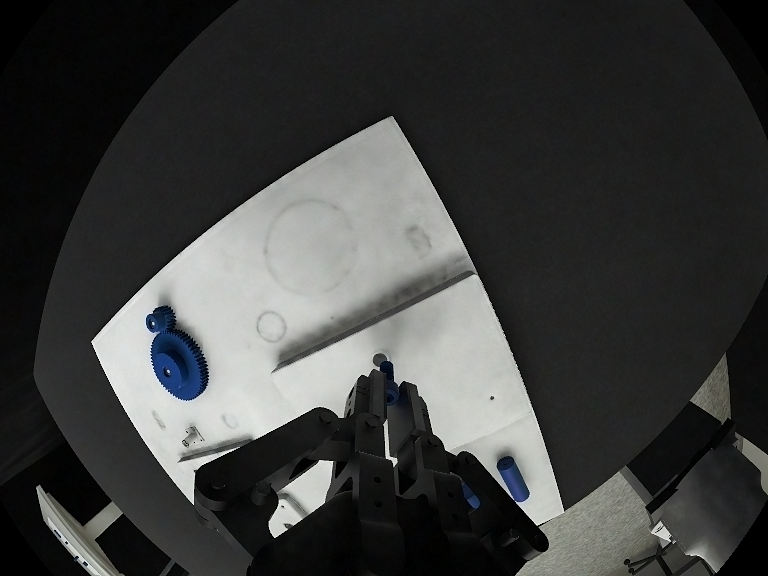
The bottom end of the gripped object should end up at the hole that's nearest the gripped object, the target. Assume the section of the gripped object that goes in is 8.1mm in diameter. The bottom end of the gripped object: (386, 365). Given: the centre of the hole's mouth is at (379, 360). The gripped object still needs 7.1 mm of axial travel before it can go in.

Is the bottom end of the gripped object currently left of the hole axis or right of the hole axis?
right
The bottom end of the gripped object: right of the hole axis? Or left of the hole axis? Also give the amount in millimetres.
right, 4.6 mm
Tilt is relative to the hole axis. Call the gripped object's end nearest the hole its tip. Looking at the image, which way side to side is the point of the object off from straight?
Left
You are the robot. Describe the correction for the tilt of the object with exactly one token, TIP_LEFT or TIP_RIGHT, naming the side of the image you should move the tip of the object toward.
TIP_RIGHT
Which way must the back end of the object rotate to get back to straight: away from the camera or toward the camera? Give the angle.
Toward the camera, 14°
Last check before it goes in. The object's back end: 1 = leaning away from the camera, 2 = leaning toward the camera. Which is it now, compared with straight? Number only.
1
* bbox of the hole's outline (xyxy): [372, 353, 387, 366]
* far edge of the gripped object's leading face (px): (385, 371)
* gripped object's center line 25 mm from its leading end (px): (386, 394)
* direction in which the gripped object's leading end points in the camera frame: [0.00, -0.39, 0.92]
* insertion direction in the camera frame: [0.08, -0.14, 0.99]
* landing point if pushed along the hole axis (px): (387, 361)
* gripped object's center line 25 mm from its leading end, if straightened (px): (382, 384)
